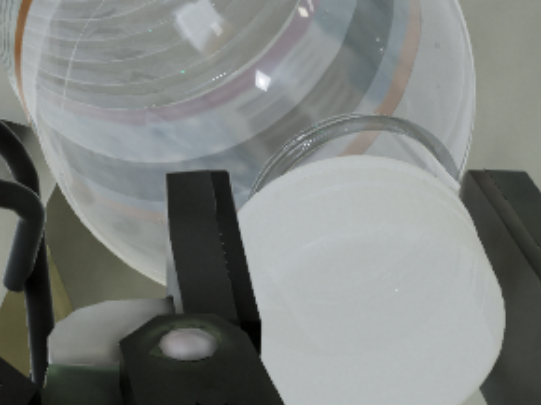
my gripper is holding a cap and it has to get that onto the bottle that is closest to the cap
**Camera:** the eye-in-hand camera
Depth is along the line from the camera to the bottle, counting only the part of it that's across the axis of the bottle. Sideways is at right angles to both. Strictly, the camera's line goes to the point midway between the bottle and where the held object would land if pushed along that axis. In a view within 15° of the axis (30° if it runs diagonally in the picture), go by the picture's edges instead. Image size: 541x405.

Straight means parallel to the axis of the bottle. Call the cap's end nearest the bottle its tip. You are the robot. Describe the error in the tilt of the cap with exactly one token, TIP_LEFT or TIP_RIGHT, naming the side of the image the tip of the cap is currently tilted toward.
TIP_RIGHT
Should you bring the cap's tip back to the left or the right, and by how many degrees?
The left, 11°
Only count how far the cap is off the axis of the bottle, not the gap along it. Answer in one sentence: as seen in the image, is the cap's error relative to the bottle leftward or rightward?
Its error is leftward.
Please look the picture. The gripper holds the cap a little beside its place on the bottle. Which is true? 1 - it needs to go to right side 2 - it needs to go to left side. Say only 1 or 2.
1
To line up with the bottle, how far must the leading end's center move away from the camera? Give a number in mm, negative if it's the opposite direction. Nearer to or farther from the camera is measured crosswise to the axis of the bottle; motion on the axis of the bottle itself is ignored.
+9.5
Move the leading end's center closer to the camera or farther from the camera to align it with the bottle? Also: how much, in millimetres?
farther, 9.5 mm
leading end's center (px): (346, 266)
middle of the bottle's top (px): (357, 222)
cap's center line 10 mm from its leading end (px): (367, 326)
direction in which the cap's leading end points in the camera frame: [-0.02, -0.41, 0.91]
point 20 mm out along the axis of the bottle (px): (434, 322)
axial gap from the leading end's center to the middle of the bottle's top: 15.5 mm
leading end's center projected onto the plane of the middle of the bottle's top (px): (292, 191)
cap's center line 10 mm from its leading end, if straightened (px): (385, 321)
